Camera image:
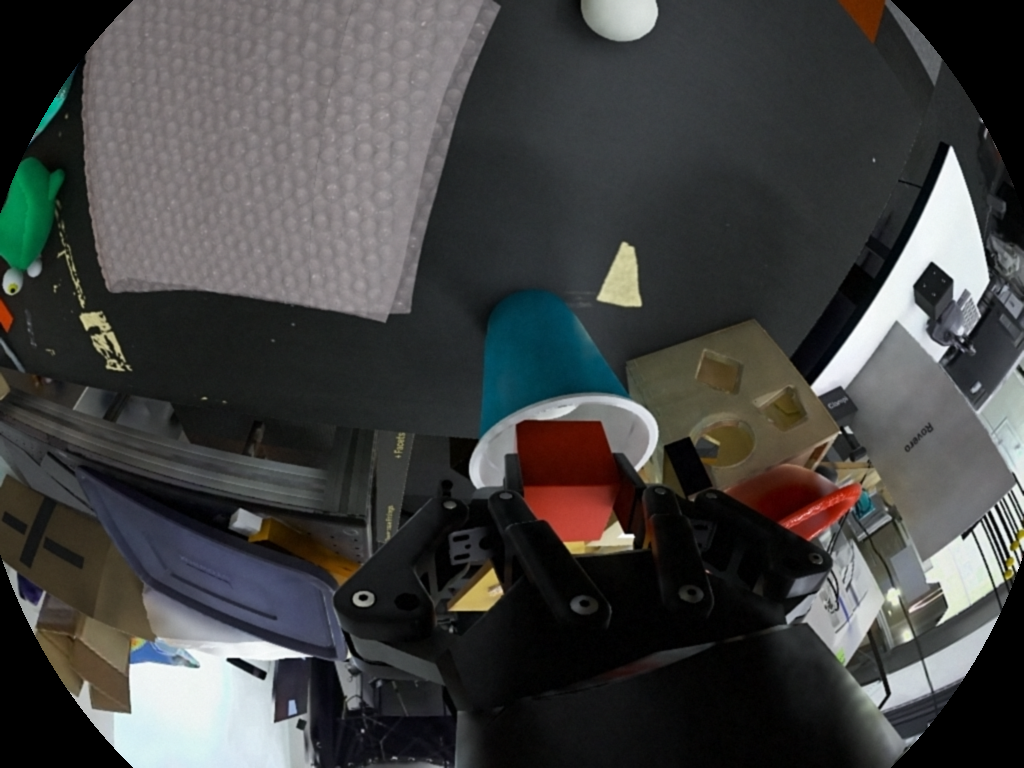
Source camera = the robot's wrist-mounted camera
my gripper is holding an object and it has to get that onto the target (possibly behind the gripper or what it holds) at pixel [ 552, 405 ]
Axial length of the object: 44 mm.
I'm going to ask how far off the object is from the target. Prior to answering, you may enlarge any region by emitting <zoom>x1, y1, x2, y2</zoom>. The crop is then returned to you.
<zoom>430, 370, 630, 570</zoom>
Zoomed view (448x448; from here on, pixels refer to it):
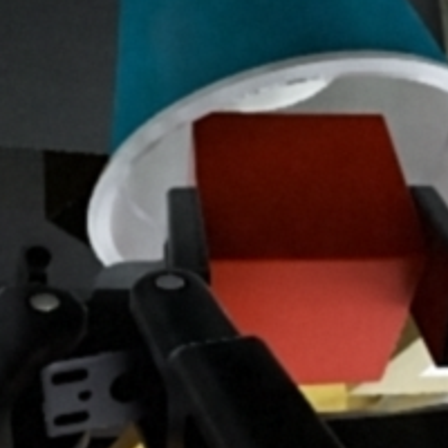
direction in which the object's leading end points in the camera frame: [-0.03, -0.55, 0.84]
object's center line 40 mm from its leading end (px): (299, 315)
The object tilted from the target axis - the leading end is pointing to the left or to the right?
right
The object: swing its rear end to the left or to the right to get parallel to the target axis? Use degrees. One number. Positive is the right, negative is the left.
+3
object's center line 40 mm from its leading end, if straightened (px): (313, 333)
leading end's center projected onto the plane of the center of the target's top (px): (254, 85)
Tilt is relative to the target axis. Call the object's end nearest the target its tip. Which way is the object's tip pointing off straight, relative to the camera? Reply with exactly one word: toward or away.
away
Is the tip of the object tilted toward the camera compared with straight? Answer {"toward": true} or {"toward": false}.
{"toward": false}
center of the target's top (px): (275, 80)
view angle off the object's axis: 44 degrees
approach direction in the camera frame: [-0.13, -0.70, 0.70]
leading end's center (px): (278, 182)
